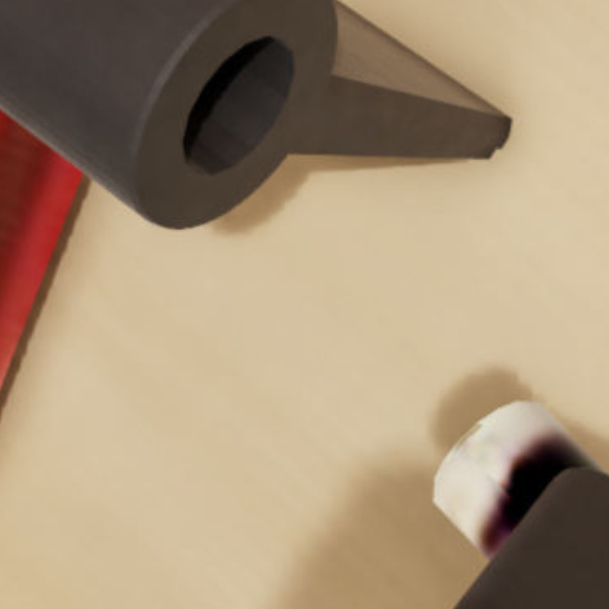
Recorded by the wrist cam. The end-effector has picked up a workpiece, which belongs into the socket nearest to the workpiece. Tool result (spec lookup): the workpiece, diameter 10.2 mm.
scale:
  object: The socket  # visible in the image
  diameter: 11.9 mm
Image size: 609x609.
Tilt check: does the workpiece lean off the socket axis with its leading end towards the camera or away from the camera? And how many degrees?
3° away

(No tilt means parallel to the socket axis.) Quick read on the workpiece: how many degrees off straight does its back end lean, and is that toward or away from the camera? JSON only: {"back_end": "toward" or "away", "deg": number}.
{"back_end": "toward", "deg": 3}

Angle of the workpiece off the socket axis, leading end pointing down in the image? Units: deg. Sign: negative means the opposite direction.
-8

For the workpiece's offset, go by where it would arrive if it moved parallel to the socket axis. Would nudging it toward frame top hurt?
No

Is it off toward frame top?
No
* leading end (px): (475, 441)
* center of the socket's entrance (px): (239, 106)
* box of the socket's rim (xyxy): [182, 37, 294, 174]
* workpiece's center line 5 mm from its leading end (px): (521, 489)
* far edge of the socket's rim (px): (269, 131)
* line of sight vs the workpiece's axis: 68°
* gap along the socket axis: 31.4 mm
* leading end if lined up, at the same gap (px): (555, 334)
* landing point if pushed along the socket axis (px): (166, 208)
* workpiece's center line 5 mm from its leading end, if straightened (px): (528, 482)
